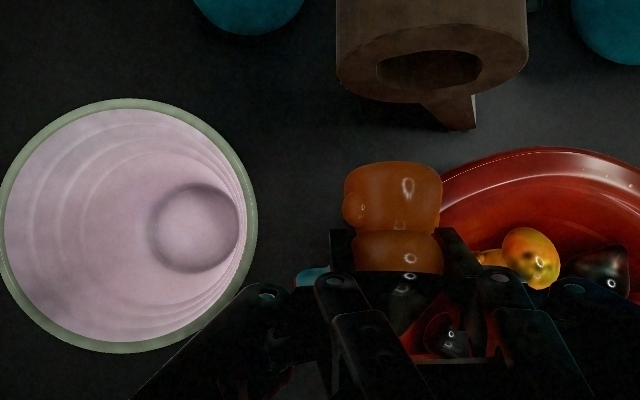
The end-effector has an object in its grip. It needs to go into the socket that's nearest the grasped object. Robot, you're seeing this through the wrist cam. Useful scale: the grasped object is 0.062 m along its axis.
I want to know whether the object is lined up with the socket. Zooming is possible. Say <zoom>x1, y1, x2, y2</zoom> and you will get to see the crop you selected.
<zoom>220, 0, 600, 380</zoom>
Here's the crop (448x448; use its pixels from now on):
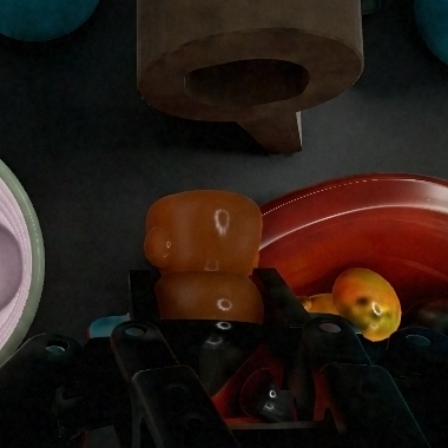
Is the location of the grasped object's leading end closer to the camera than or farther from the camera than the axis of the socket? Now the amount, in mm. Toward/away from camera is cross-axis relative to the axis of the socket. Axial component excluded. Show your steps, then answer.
Leading end at (201, 200), socket at (244, 85)
Gap along the axis ≈ 34.6 mm
Pushed straight in, it lands at (199, 98)
Its miss has a component of 10.0 px farther from the camera
Scale that way ≈ 1.21 px/mm
Offset = 10.0 / 1.21 = 8.3 mm
Answer: 8.3 mm farther
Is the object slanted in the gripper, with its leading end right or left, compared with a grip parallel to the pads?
Right
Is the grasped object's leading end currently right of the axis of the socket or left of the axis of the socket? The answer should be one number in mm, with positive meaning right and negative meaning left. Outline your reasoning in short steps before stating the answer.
Leading end at (201, 200), socket at (244, 85)
Gap along the axis ≈ 34.6 mm
Pushed straight in, it lands at (199, 98)
Its miss has a component of 45.8 px left
Scale that way ≈ 3.16 px/mm
Offset = 45.8 / 3.16 = 14.5 mm
Answer: -14.5
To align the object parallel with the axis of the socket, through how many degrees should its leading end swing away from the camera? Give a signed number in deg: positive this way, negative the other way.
-7
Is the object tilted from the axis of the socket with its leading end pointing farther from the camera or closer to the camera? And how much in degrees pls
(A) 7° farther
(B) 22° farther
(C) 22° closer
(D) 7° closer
A
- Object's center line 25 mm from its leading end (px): (202, 276)
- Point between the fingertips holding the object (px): (199, 295)
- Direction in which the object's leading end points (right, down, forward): [0.02, -0.97, 0.25]
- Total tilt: 7°
